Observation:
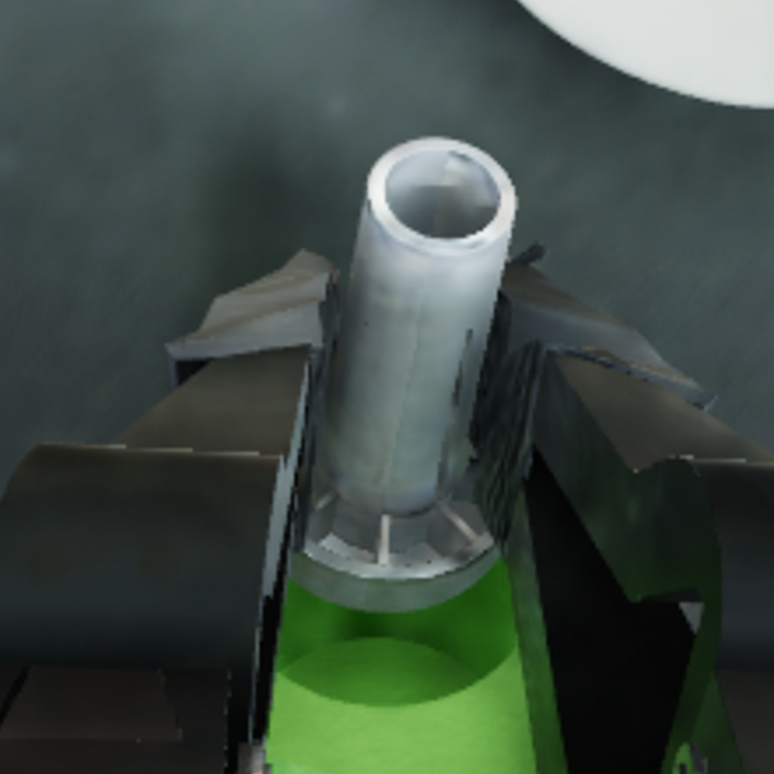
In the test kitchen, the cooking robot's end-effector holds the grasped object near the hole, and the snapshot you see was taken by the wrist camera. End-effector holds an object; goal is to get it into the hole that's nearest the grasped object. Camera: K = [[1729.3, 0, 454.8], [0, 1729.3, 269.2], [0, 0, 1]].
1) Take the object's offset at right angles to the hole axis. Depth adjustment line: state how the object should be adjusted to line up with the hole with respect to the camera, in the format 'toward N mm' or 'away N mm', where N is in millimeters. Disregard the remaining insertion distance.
toward 9.9 mm
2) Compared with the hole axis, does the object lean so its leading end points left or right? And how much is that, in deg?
left, 5°
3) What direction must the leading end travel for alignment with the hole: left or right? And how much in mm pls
right, 0.9 mm
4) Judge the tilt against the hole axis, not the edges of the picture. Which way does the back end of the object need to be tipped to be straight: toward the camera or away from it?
The back end needs to be tipped away from the camera.
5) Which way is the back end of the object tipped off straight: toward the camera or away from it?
The back end is tipped toward the camera.
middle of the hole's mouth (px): (384, 579)
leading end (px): (380, 493)
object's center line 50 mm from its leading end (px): (434, 231)
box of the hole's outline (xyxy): [232, 468, 535, 705]
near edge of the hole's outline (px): (379, 706)
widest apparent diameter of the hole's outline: 303 px
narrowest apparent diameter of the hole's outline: 238 px
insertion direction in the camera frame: [-0.05, 0.76, 0.65]
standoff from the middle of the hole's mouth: 3.4 mm
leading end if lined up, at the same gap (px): (385, 560)
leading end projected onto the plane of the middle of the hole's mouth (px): (379, 513)
